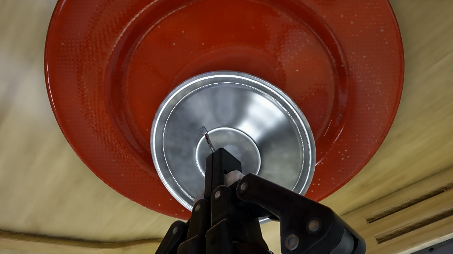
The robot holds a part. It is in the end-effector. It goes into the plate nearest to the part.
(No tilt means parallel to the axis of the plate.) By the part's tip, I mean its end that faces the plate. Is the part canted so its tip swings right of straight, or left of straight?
Right
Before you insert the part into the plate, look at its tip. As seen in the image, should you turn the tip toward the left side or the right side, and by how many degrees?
The left side, 13.8 degrees
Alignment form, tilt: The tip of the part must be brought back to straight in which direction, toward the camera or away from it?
The tip must be brought back 16.4° toward the camera.
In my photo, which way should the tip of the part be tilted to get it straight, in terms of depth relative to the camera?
Toward the camera
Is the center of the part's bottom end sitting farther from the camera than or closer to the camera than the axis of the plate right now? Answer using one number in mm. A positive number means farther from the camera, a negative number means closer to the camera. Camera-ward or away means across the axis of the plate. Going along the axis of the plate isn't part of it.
+12.8
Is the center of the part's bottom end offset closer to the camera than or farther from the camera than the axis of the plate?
farther
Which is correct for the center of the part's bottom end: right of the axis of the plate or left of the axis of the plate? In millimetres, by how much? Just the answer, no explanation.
3.0 mm left
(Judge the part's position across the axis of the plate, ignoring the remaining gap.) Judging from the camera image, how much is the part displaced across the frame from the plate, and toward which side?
3.0 mm toward the left
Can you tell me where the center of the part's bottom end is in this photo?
(230, 154)
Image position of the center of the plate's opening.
(233, 123)
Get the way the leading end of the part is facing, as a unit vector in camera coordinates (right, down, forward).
[0.17, -0.36, 0.92]
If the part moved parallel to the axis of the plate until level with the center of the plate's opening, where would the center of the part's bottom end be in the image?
(230, 137)
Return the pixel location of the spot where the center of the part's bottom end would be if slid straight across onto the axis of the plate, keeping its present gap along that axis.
(234, 140)
